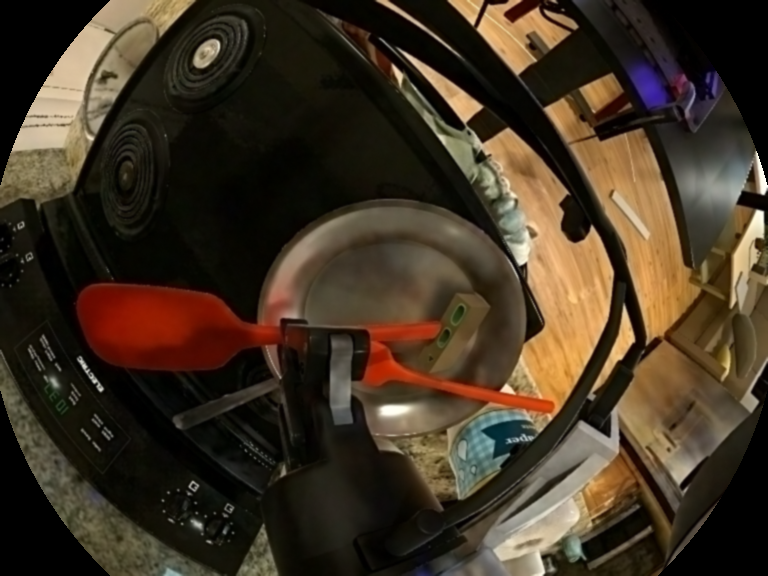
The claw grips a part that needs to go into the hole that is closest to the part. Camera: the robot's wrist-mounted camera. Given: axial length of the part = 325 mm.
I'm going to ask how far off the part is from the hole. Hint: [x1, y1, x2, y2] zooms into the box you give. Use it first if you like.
[370, 280, 470, 380]
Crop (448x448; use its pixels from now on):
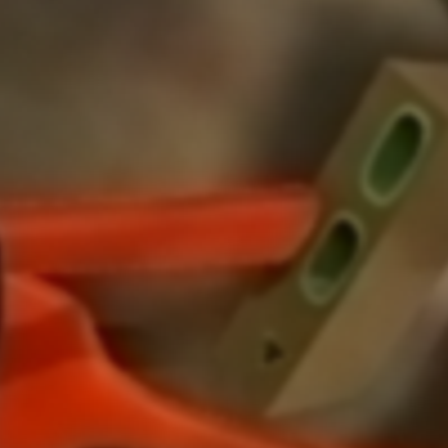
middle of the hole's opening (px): (331, 258)
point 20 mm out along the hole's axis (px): (276, 264)
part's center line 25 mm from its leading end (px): (226, 227)
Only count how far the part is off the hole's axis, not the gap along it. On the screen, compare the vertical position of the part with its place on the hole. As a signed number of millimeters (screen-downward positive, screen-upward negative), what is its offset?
-9.2 mm
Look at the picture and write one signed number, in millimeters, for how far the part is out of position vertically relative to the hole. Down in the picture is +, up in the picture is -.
-9.2 mm
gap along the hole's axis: 9.3 mm
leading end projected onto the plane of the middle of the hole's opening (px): (330, 220)
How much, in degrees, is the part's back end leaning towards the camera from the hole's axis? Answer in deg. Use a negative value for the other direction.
-4.4
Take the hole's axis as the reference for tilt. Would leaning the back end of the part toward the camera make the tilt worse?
No
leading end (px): (305, 222)
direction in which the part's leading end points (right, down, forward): [0.83, 0.05, 0.55]
